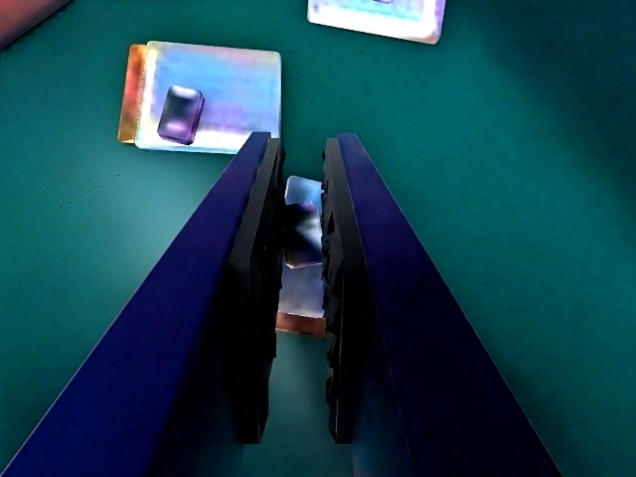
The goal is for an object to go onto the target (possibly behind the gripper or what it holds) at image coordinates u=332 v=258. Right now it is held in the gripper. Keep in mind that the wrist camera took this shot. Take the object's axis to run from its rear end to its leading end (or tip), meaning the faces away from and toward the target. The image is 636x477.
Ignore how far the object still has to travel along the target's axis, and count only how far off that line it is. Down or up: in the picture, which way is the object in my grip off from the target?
up
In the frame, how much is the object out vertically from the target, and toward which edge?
4.3 mm, toward the top edge
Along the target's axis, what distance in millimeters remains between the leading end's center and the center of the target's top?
Unclear when looking along the axis: roughly 11 to 23 mm. A side view would settle it.
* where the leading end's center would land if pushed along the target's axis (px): (300, 241)
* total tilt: 3.1°
